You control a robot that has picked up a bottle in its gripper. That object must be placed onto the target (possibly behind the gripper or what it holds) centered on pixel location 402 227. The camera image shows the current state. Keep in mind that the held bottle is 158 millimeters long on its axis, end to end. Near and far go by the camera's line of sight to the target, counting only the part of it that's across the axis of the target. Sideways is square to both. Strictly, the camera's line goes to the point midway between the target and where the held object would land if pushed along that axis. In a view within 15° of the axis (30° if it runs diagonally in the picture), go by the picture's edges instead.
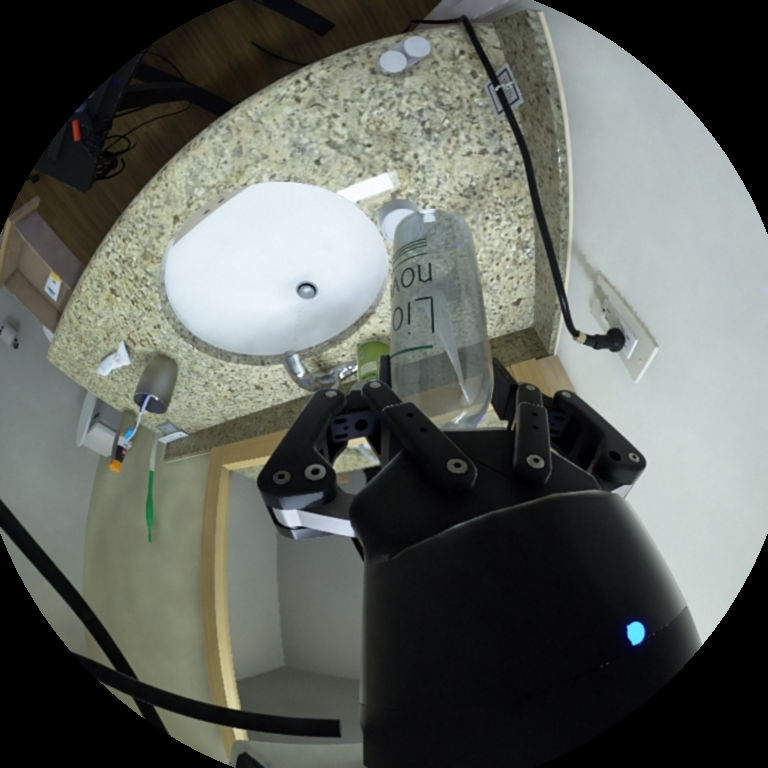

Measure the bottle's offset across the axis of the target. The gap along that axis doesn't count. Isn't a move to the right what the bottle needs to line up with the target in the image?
No
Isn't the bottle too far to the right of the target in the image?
Yes
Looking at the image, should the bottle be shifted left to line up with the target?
Yes
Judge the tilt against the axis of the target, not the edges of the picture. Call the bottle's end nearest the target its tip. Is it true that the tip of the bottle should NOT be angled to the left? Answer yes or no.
no
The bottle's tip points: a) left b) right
b
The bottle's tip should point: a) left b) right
a
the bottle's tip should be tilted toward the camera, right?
no
